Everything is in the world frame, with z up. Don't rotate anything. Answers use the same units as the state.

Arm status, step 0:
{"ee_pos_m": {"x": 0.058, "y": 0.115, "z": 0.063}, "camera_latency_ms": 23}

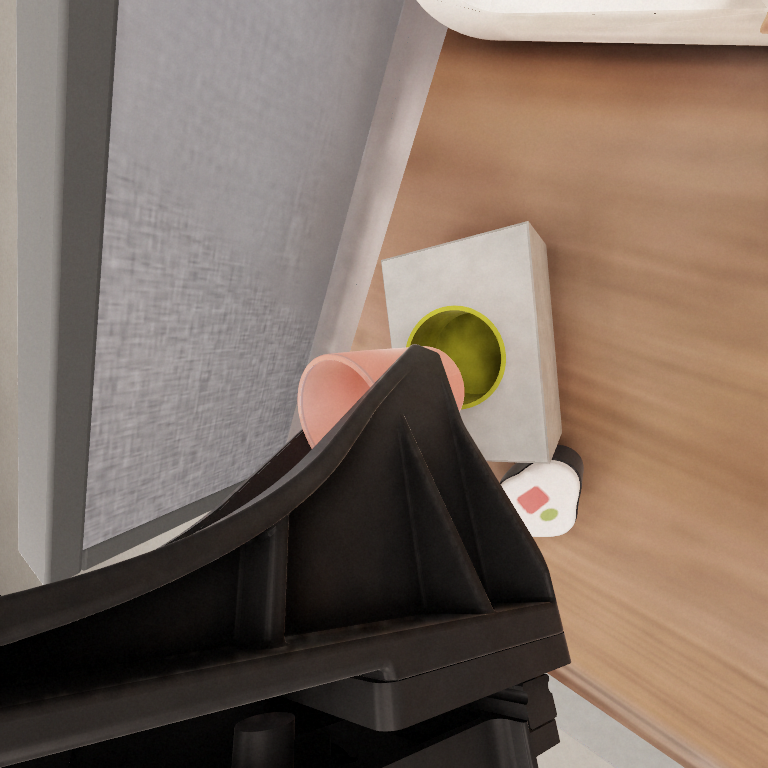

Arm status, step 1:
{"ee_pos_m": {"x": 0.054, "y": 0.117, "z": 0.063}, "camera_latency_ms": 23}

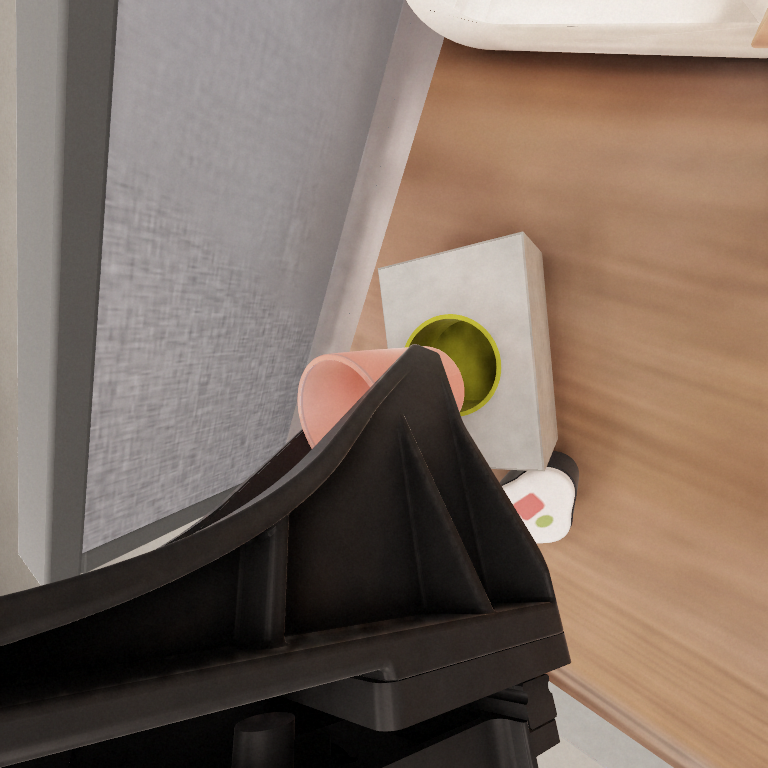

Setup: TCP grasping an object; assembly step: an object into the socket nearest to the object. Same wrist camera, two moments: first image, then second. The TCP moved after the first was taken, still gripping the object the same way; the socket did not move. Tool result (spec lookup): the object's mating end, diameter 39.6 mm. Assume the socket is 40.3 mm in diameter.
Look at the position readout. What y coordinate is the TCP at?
0.117 m
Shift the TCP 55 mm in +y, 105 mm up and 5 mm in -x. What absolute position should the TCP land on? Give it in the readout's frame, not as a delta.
{"x": 0.049, "y": 0.172, "z": 0.168}
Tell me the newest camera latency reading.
23 ms
